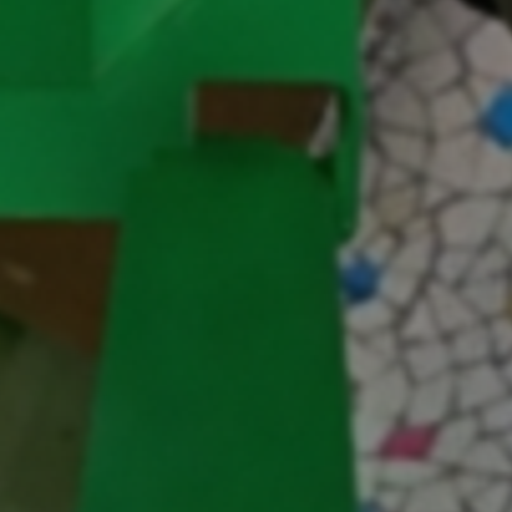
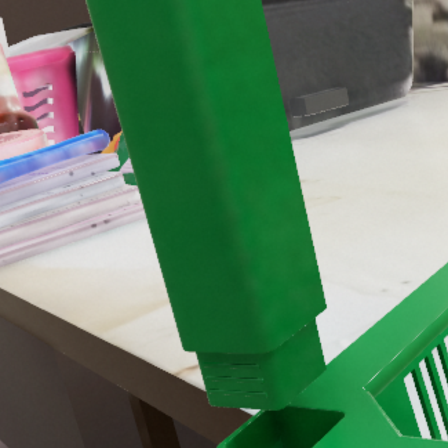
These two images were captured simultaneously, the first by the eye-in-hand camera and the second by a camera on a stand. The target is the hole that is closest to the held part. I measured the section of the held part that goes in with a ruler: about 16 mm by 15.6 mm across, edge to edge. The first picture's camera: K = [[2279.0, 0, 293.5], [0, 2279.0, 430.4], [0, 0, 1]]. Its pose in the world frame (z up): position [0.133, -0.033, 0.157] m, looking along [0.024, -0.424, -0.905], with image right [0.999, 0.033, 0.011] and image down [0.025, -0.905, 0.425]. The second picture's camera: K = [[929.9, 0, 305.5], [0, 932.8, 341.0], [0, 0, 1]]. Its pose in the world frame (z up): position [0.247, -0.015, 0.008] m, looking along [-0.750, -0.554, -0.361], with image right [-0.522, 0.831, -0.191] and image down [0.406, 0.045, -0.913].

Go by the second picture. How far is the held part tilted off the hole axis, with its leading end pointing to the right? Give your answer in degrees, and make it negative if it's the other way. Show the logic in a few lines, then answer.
Leading end at (267, 388)
50 mm back along its center line: (195, 99)
If it were straight, that would be at (200, 98)
The difference has a component of 4.9 px to the left
At about 6.45 px/mm, that's 4.9 / 6.45 = 0.8 mm
Its rear end leans asin(0.8 / 50) = 1° that way, so its leading end points to the right
Final answer: +1
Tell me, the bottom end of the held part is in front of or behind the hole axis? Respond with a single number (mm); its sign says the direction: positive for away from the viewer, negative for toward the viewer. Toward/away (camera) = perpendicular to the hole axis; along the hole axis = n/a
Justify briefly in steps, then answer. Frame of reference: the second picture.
The second picture: leading end at (267, 388), hole at (285, 430)
The first picture: leading end at (233, 221), hole at (267, 158)
Let g be the gap along the axis, d the offset away from the second picture's camera, and s the offset to the right in the second picture
s ≈ -1.4 mm
In the second picture it looks 7.9 mm out along the axis: 0.9 g + 0.44 d = 7.9
In the first picture it looks -3.4 mm across the axis (right is positive): -0.79 d - 0.61 s = -3.4
Solving: g = 6.1 mm, d = 5.4 mm
Final answer: +5.4
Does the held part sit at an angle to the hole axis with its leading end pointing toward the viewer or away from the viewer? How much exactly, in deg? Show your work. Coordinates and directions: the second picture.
If it were straight, the held part would be seen about 67° from end-on
It's seen about 67° from end-on
Its rear end leans 67 - 67 = 0°
Final answer: 0°
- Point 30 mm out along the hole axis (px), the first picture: (267, 265)
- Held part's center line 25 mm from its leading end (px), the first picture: (230, 321)
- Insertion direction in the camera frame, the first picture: [-0.01, -0.42, 0.91]
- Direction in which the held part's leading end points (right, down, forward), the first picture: [-0.01, -0.44, 0.90]
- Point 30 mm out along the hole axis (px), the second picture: (247, 265)
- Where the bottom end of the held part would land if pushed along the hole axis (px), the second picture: (274, 419)
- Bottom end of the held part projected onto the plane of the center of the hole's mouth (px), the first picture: (234, 200)
